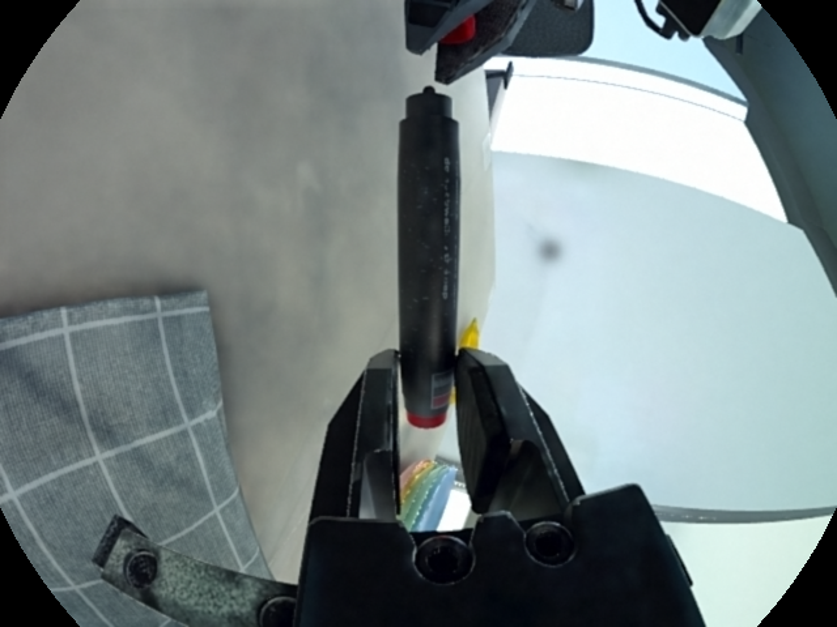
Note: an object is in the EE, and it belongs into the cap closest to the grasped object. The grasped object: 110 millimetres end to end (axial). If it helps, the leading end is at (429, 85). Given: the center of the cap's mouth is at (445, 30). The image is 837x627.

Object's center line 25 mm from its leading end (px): (429, 162)
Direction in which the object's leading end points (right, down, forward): [0.00, -0.96, -0.29]
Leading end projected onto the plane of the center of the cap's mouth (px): (435, 24)
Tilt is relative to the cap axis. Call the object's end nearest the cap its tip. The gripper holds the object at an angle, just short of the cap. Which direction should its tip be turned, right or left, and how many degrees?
Right, 5.1 degrees
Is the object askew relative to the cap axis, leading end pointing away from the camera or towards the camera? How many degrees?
0.5 degrees away
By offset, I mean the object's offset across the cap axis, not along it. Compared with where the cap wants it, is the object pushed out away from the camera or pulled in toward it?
Pulled in
